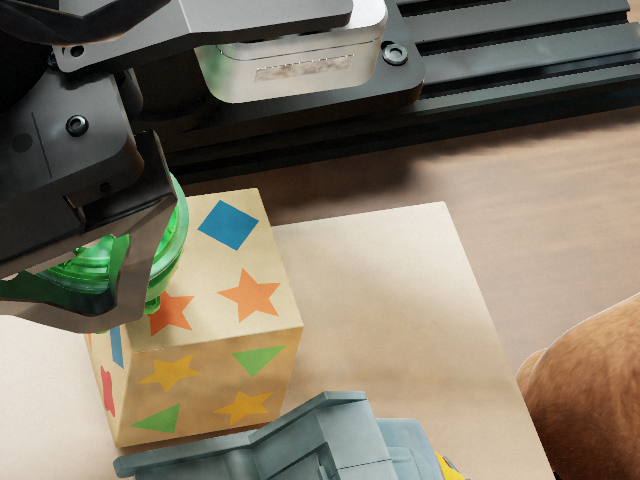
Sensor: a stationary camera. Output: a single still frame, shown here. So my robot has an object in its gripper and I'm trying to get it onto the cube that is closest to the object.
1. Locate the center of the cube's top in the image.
x=197, y=266
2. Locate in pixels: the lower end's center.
x=86, y=260
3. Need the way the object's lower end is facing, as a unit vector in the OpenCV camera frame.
[-0.14, 0.61, 0.78]
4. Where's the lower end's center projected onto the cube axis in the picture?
x=203, y=235
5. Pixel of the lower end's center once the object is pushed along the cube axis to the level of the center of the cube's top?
x=82, y=291
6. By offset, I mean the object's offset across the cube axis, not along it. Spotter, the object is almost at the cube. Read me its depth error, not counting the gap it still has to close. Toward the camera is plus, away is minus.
+14.9 mm
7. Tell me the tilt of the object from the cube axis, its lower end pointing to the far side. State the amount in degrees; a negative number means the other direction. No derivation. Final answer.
-0.8
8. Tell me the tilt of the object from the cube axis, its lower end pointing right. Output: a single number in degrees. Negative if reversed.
0.9
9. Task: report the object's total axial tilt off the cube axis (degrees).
1.2°
